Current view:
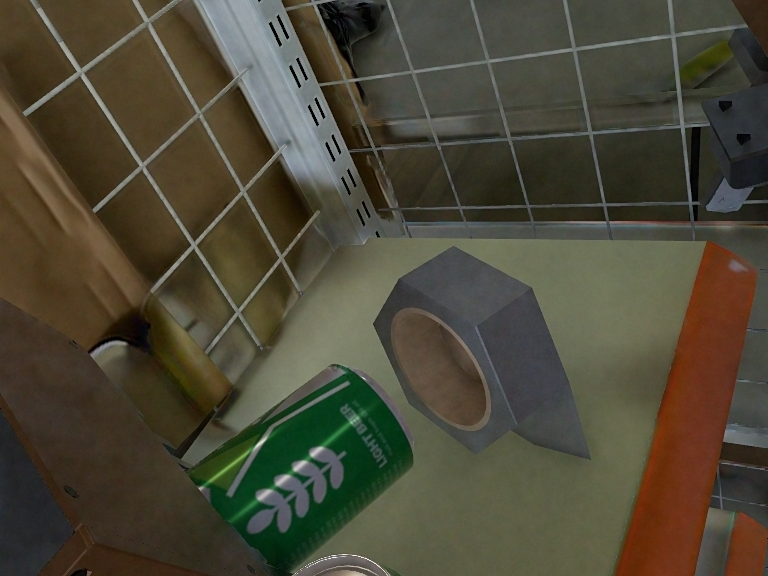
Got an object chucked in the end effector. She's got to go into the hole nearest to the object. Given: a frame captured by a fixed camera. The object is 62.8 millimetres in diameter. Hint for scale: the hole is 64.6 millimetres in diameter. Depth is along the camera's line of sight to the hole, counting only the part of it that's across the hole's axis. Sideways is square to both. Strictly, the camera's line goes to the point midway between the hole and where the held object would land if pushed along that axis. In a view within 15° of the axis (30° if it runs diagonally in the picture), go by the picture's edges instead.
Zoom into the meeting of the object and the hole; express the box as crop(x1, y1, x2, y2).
crop(160, 156, 580, 576)
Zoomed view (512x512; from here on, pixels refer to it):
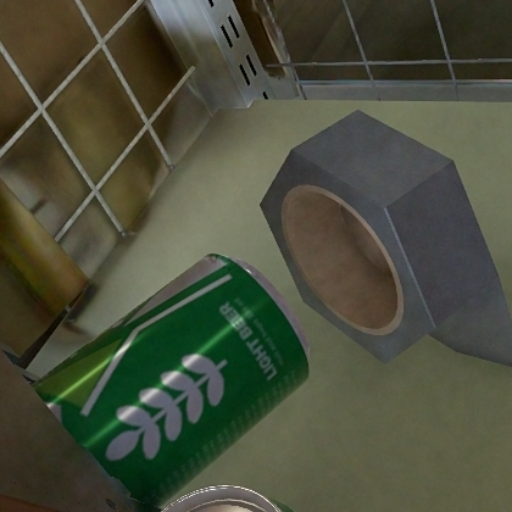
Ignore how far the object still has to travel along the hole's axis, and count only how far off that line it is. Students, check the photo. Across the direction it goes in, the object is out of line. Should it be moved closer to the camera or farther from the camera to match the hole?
Closer
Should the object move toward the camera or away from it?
toward
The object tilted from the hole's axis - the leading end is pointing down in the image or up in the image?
up
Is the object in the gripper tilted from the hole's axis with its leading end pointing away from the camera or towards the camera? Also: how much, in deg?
towards, 5°
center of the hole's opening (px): [338, 261]
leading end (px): [267, 308]
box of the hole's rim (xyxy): [285, 191, 397, 328]
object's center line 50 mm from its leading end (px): [167, 388]
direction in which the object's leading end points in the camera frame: [0.74, -0.53, 0.41]
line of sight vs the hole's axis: 61°
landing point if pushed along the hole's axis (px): [331, 263]
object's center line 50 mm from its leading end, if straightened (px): [165, 380]
